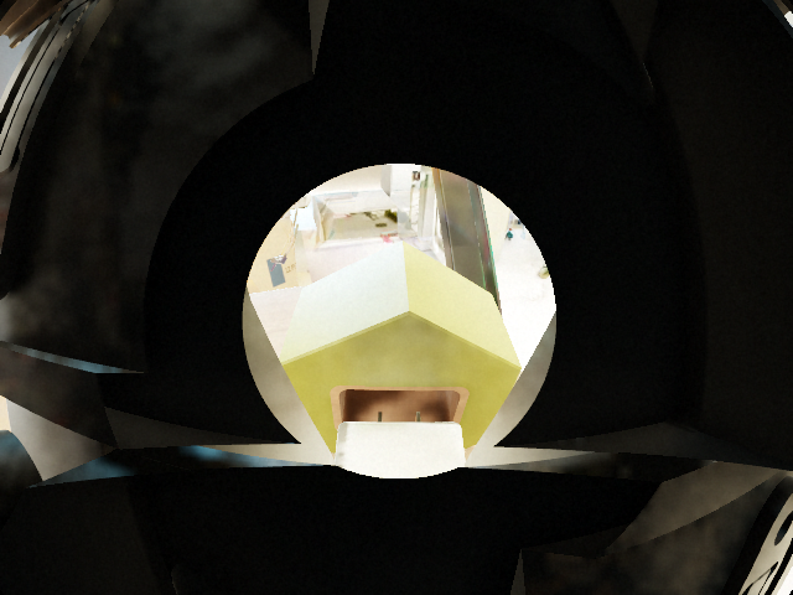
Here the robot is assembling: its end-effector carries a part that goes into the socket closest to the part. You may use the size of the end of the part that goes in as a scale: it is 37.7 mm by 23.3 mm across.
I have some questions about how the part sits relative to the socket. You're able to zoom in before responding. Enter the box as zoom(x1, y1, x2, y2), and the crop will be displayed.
zoom(300, 330, 500, 530)
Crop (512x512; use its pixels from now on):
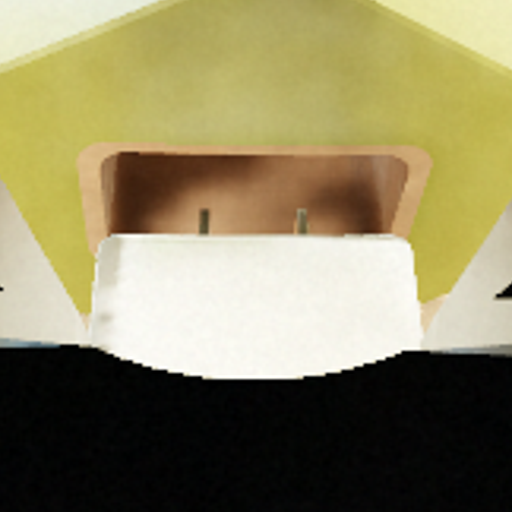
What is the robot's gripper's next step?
Swing the part's tail end 4° toward the viewer, pivoting on its leading end. Roll it 2° clockwise, as seen from its tail end. Then slide it straight in.
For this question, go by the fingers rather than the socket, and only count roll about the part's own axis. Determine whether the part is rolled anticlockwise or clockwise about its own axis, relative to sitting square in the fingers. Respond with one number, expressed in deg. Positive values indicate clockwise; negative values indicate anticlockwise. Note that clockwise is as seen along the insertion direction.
+1
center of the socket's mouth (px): (251, 213)
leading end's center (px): (253, 219)
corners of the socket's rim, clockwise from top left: (97, 150), (415, 154), (381, 260), (109, 258)
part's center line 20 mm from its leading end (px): (254, 357)
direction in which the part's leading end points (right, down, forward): [-0.01, -0.63, 0.78]
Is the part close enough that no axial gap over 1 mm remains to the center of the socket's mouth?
yes
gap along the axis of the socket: 0.9 mm
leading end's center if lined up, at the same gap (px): (252, 218)
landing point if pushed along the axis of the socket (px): (253, 214)
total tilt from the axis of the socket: 4°
